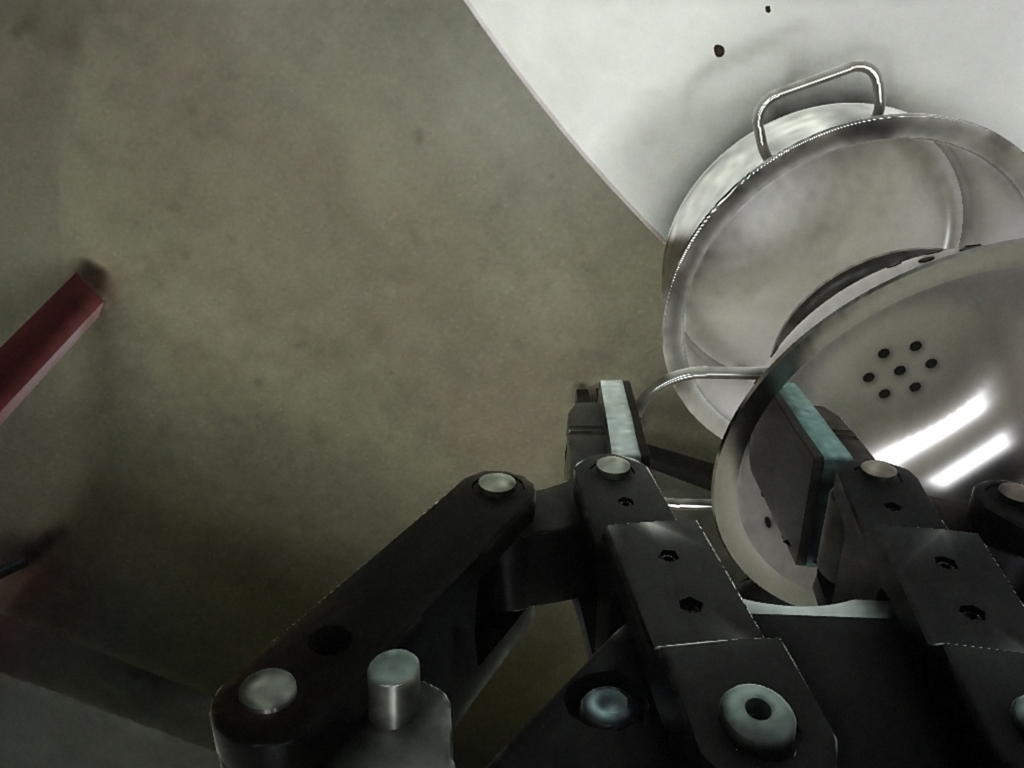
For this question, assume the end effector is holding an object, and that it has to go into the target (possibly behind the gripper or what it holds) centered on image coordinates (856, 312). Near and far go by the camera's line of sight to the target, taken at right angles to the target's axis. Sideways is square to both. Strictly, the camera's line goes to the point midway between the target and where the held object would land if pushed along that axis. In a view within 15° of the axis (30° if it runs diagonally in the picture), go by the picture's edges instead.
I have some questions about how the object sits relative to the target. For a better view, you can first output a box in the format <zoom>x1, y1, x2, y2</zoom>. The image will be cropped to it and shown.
<zoom>434, 0, 1024, 590</zoom>
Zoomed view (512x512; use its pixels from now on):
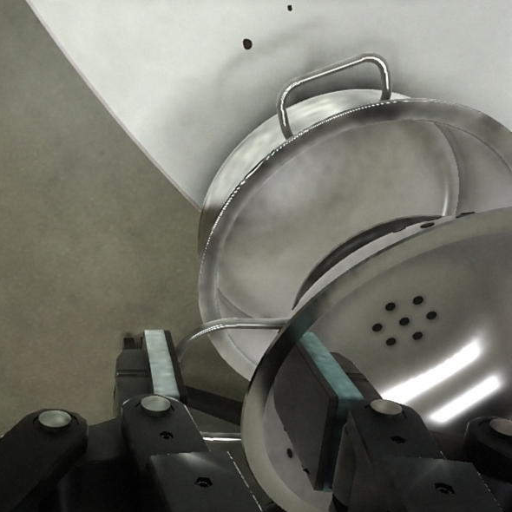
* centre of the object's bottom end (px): (394,306)
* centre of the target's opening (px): (366,271)
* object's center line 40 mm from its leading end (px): (462,404)
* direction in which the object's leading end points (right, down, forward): [0.00, -0.59, 0.81]
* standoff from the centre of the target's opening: 18 mm
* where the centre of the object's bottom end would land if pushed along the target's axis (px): (368,275)

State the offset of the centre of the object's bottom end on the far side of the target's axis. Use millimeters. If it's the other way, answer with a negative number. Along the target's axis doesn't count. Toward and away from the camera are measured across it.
2

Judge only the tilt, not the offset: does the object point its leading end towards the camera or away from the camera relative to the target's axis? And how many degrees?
towards, 1°

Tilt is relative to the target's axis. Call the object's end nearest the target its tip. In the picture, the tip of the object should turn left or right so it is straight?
left
